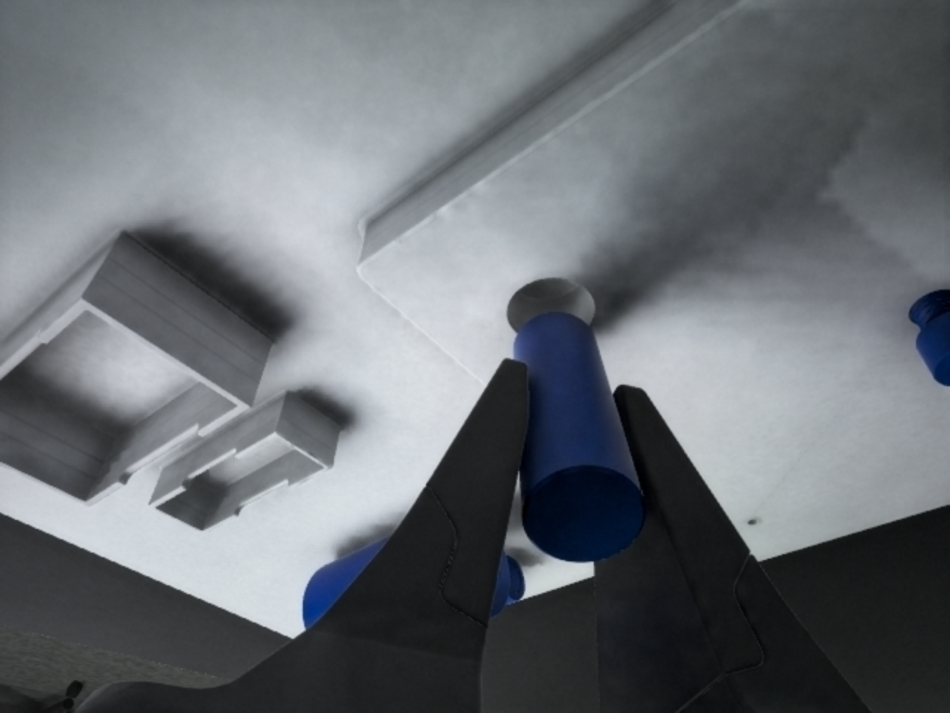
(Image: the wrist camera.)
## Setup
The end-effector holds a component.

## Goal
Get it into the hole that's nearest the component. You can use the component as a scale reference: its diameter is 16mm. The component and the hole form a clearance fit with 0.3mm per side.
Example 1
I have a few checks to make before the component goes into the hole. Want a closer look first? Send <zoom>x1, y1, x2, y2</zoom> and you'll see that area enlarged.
<zoom>300, 180, 800, 680</zoom>
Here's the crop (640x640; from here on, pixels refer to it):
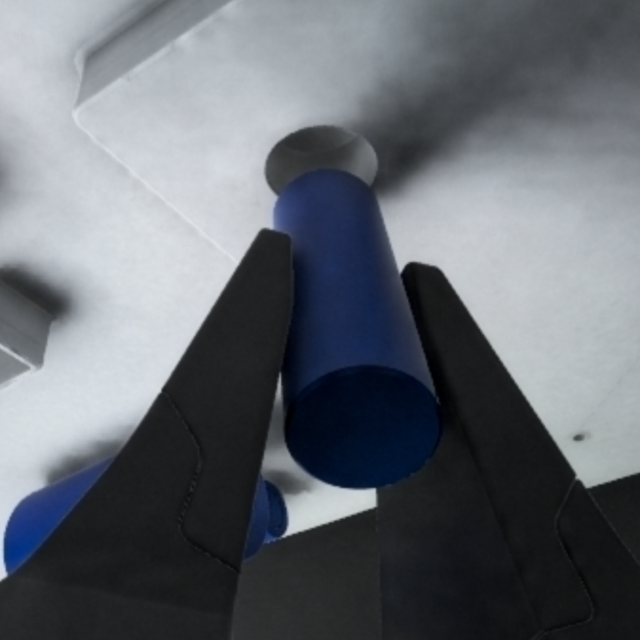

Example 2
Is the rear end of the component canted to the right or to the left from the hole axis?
right

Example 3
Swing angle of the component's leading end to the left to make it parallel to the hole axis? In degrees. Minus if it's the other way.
-2

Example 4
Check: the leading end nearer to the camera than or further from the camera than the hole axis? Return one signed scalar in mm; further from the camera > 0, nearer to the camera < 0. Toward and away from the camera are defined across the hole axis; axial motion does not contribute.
4

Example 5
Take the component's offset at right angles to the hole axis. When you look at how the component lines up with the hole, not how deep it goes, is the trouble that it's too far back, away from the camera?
Yes

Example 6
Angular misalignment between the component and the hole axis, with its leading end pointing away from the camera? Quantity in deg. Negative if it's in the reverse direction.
18

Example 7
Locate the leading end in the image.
(325, 216)

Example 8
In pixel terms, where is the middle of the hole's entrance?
(320, 169)

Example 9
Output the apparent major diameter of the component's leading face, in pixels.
107 px

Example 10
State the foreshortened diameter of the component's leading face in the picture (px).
95 px

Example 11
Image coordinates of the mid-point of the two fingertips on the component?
(326, 271)

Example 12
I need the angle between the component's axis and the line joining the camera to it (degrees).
27°

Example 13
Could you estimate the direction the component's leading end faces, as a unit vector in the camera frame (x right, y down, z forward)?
[0.03, -0.45, 0.89]

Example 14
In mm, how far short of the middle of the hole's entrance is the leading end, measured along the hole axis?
6 mm

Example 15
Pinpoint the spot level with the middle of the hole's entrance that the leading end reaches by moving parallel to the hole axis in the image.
(323, 188)
